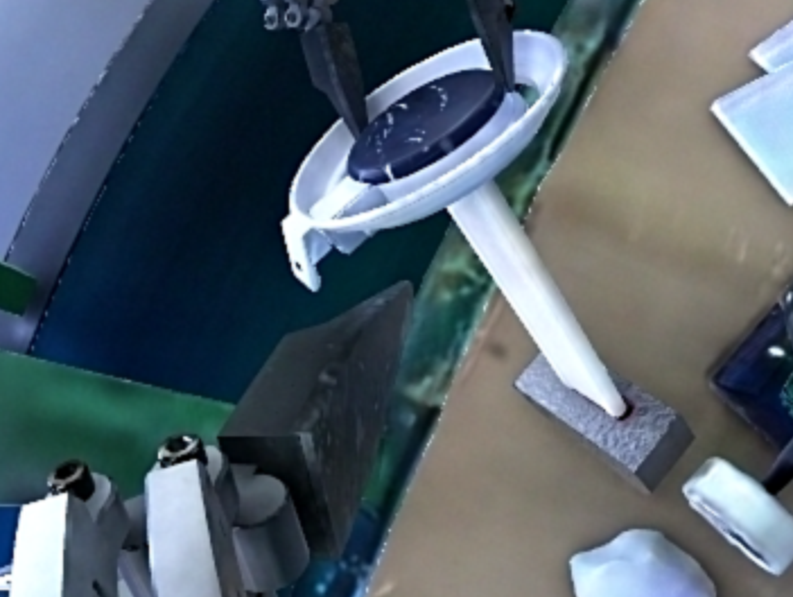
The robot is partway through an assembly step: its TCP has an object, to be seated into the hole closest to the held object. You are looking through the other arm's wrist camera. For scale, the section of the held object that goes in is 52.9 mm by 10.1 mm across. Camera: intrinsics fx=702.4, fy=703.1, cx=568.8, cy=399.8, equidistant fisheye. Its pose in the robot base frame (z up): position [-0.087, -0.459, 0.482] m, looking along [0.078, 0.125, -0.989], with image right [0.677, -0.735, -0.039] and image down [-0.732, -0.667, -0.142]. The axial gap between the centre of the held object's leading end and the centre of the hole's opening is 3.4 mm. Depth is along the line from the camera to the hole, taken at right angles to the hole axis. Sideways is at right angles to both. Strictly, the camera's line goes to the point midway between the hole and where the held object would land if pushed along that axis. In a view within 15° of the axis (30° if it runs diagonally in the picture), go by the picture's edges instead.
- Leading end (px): (593, 393)
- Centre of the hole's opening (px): (597, 392)
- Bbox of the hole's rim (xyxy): [559, 363, 638, 423]
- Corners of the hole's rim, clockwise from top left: (573, 363), (638, 405), (623, 423), (559, 380)
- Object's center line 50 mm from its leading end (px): (560, 340)
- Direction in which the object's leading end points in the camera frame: [0.38, 0.57, 0.73]
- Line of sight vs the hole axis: 37°
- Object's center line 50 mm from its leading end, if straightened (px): (558, 350)
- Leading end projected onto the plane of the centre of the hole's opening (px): (595, 396)
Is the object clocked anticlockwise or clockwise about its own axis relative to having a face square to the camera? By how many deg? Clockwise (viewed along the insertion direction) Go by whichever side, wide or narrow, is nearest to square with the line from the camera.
Anticlockwise, 19°
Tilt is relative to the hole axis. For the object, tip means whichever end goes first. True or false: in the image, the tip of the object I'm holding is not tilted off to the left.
False
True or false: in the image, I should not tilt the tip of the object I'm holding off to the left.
True
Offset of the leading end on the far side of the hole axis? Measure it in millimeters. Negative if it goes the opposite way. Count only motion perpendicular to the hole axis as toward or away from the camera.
-2
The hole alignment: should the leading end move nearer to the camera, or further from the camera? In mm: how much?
Further, 2 mm
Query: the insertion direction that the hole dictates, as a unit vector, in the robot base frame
[0.00, -0.50, -0.86]
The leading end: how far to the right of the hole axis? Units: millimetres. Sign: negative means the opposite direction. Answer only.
-2
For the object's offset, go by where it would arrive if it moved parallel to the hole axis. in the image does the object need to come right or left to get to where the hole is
right
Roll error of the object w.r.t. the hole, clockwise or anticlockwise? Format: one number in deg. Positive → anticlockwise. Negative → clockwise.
0
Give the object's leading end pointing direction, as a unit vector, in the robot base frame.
[-0.10, -0.57, -0.82]
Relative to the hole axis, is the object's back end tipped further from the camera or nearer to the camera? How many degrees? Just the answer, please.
Further, 5°
